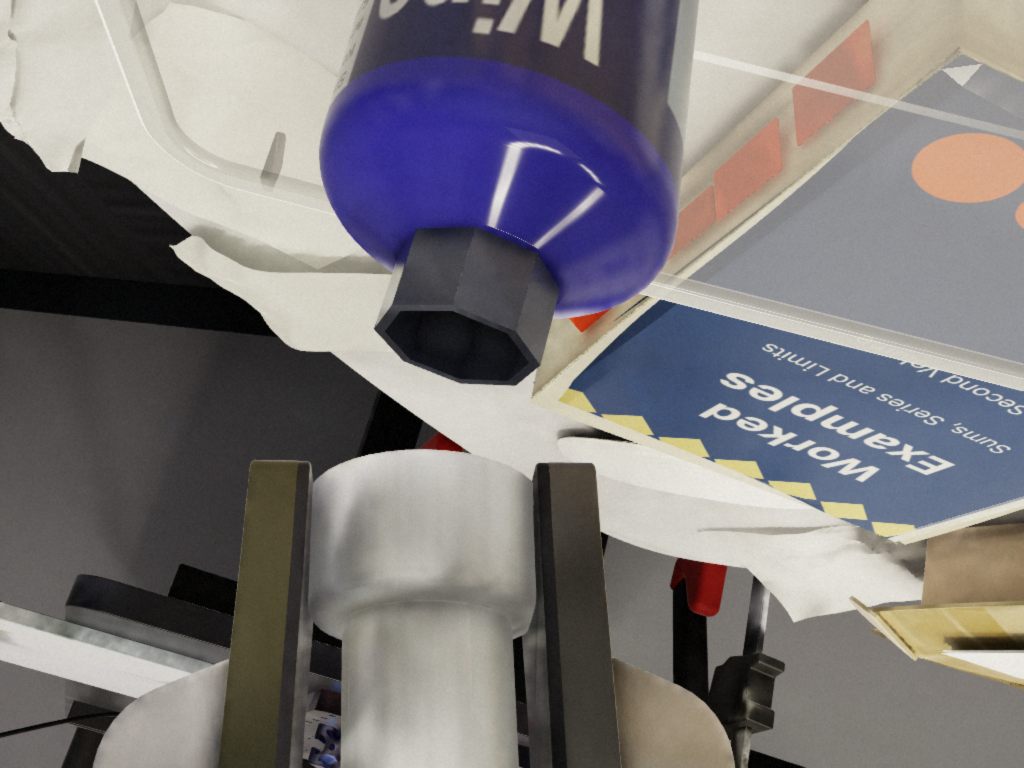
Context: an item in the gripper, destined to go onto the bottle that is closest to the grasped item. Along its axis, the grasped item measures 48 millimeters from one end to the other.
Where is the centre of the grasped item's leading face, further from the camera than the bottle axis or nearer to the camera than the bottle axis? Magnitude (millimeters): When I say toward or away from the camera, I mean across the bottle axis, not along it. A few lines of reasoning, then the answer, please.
Leading end at [424, 499], bottle at [456, 347]
Gap along the axis ≈ 22.4 mm
Pushed straight on, it lands at [471, 339]
Its miss has a component of 11.6 px nearer to the camera
Scale that way ≈ 3.28 px/mm
Offset = 11.6 / 3.28 = 3.5 mm
=> Nearer, 3.5 mm
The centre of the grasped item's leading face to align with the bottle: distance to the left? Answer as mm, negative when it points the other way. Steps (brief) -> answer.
Leading end at [424, 499], bottle at [456, 347]
Gap along the axis ≈ 22.4 mm
Pushed straight on, it lands at [471, 339]
Its miss has a component of 12.5 px to the right
Scale that way ≈ 7.62 px/mm
Offset = 12.5 / 7.62 = 1.6 mm
=> 1.6
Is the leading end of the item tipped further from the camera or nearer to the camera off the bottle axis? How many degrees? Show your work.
If it were straight, the item would be seen about 73° from end-on
It's seen about 66° from end-on
Its back end leans 73 - 66 = 7° nearer to the camera, so its leading end points further from the camera
=> Further, 7 degrees
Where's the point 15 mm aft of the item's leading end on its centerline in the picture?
[422, 618]
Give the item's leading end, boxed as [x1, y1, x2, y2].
[309, 447, 539, 542]
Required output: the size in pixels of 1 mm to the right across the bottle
7.5
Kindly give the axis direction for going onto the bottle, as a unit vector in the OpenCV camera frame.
[0.24, -0.88, 0.41]
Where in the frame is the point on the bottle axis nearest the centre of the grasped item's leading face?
[409, 503]
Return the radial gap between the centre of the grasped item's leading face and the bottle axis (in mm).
3.9 mm
